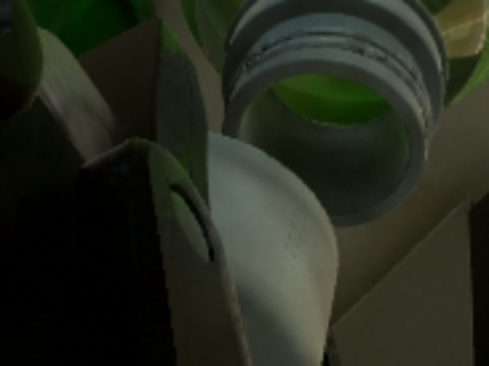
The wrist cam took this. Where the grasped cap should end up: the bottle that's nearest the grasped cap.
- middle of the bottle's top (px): (322, 150)
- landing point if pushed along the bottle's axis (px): (232, 145)
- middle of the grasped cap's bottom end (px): (199, 240)
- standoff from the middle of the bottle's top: 17.8 mm
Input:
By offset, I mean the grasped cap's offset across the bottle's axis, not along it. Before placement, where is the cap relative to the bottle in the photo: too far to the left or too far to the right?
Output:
It's too far to the left.
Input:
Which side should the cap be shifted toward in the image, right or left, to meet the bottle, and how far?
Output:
Right, 10.8 mm
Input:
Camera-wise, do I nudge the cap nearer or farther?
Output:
nearer
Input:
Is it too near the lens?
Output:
No
